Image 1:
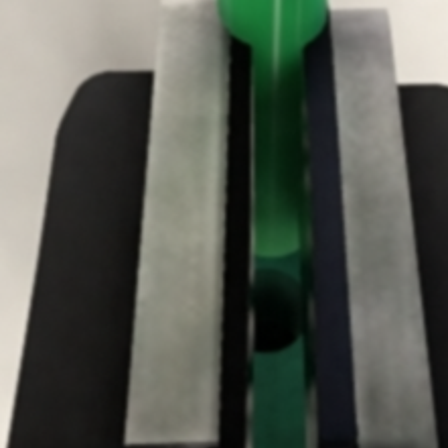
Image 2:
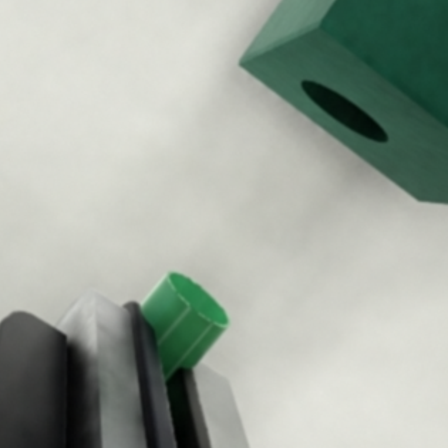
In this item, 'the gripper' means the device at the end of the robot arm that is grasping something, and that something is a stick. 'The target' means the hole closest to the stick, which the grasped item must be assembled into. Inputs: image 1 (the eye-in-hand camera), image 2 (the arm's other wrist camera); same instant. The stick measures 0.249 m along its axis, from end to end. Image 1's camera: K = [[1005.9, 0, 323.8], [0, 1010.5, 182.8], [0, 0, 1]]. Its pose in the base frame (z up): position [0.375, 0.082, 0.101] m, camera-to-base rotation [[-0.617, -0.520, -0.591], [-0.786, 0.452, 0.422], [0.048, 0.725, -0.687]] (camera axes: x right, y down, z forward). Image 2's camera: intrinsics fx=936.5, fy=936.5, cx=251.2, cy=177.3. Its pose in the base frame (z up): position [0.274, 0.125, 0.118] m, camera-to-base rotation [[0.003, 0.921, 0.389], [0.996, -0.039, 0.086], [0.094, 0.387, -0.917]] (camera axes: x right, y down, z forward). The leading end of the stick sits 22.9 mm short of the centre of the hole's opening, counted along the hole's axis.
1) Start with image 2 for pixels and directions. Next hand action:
Swing the stick's tail end 6° right and 15° closer to the camera, pivoting on its leading end. Shift the stick 1 mm right and 2 mm closer to the camera. Then slide it straight in.
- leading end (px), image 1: x=270, y=221
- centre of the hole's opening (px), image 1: x=264, y=309
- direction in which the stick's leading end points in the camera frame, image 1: [-0.06, 0.61, 0.79]
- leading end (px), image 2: x=198, y=298
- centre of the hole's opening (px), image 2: x=344, y=112
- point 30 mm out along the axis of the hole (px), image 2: x=166, y=370
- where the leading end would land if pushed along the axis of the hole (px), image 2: x=330, y=108
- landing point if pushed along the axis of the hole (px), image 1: x=268, y=288

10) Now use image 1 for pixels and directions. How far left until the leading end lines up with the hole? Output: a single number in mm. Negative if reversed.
0
